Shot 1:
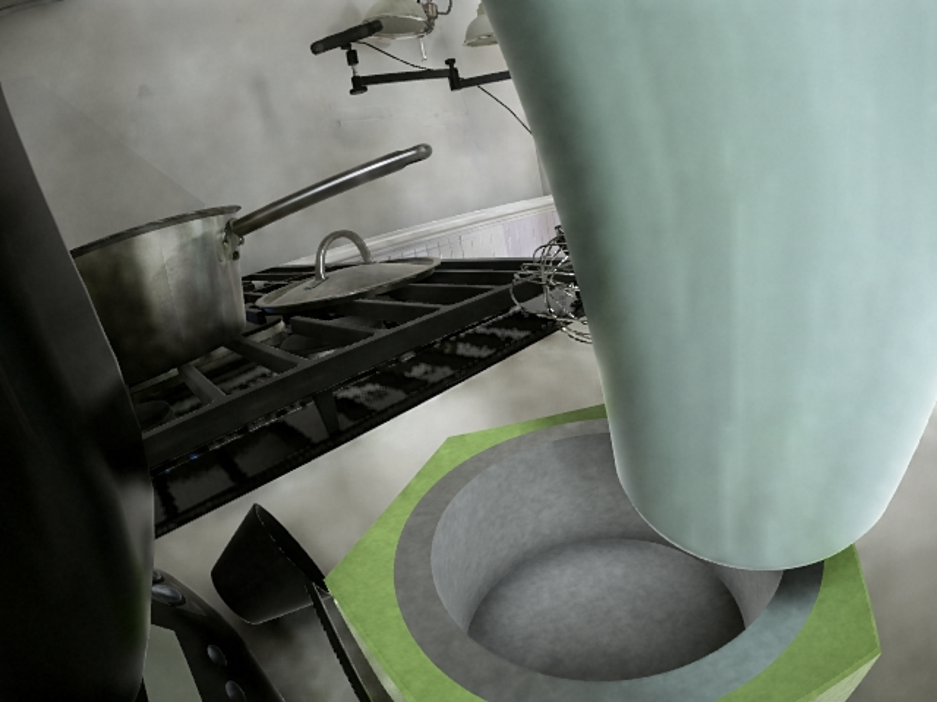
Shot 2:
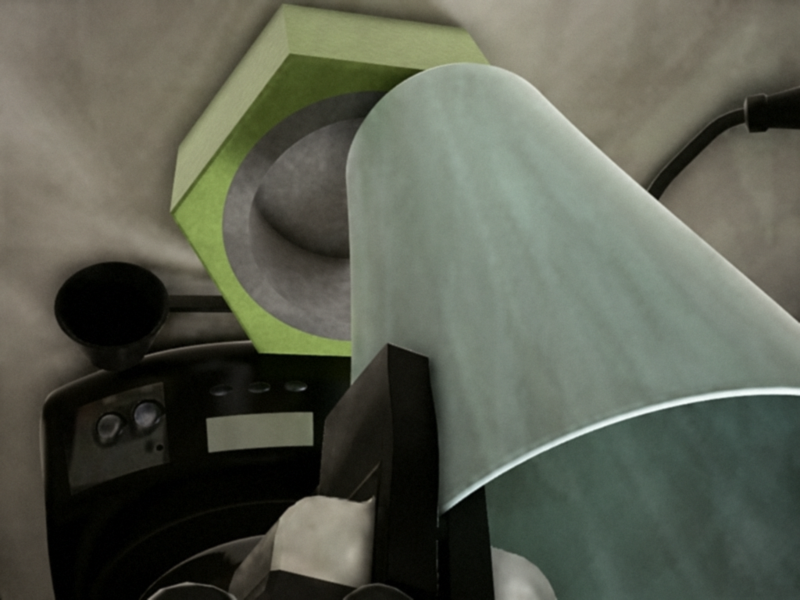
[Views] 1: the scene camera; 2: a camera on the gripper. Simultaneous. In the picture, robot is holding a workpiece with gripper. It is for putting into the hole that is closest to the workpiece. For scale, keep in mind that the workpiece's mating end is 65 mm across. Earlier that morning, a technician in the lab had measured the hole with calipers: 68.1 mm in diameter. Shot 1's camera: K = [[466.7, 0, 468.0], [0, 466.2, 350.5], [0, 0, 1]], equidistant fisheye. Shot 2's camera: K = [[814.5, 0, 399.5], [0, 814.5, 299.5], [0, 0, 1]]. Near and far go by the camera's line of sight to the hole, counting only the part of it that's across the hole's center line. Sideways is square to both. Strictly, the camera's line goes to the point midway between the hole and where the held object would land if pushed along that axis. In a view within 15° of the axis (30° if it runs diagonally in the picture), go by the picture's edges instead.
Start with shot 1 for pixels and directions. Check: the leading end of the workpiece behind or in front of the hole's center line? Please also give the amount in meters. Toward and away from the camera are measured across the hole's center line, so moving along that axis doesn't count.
0.015 m behind

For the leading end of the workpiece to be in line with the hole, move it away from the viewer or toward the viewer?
Toward

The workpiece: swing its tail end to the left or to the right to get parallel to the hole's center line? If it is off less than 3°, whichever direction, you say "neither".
neither

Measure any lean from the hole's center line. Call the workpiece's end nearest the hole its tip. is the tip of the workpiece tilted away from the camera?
yes

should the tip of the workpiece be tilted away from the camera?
no
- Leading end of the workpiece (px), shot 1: (755, 463)
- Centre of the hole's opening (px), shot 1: (608, 523)
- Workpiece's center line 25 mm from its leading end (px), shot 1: (769, 350)
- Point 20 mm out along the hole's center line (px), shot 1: (607, 435)
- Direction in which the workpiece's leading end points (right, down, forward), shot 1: [0.20, 0.90, 0.39]
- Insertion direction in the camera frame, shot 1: [0.17, 0.93, 0.33]
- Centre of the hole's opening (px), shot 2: (369, 228)
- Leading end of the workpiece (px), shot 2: (451, 159)
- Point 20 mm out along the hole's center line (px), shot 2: (378, 267)
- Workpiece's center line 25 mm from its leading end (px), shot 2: (474, 211)
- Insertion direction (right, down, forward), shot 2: [-0.16, -0.58, 0.80]
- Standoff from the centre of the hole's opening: 0.005 m
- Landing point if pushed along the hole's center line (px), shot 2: (447, 151)
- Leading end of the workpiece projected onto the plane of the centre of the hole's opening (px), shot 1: (751, 484)

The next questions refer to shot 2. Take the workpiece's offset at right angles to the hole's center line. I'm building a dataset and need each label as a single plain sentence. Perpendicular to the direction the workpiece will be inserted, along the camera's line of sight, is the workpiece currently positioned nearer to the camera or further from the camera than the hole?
It is positioned nearer to the camera.
